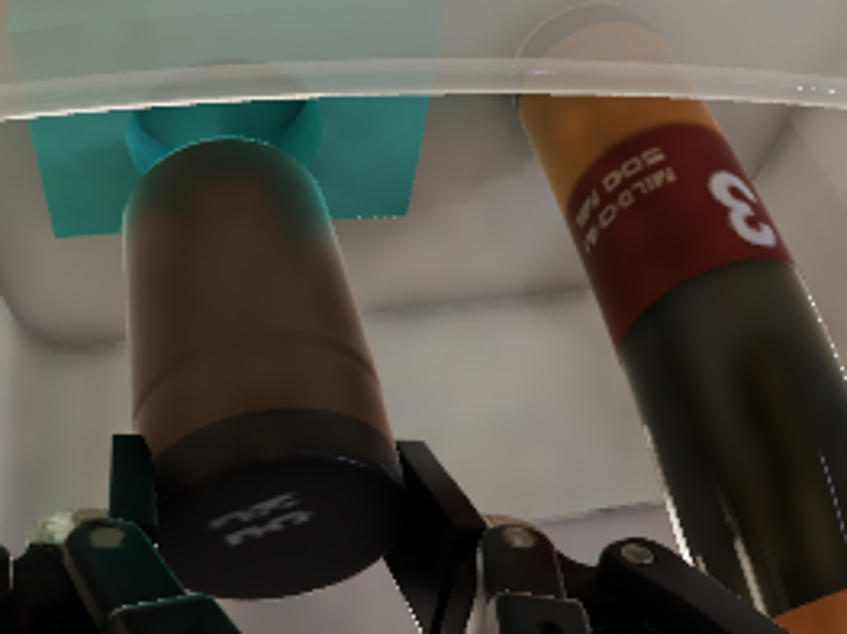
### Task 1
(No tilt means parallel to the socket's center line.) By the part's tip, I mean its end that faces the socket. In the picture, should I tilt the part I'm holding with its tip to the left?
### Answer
No
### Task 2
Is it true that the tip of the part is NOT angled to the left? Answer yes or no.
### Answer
no
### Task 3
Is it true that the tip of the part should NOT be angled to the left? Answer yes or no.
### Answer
yes
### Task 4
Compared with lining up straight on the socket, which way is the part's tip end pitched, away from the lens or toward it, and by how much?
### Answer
Away from the lens, 9°
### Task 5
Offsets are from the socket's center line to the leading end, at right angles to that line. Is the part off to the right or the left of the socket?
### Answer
It's off to the left.
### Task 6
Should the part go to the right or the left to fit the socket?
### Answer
It should go to the right.
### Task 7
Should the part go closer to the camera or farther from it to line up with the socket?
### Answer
Closer
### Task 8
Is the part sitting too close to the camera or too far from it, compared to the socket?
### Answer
Too far
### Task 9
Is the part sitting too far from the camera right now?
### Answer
Yes
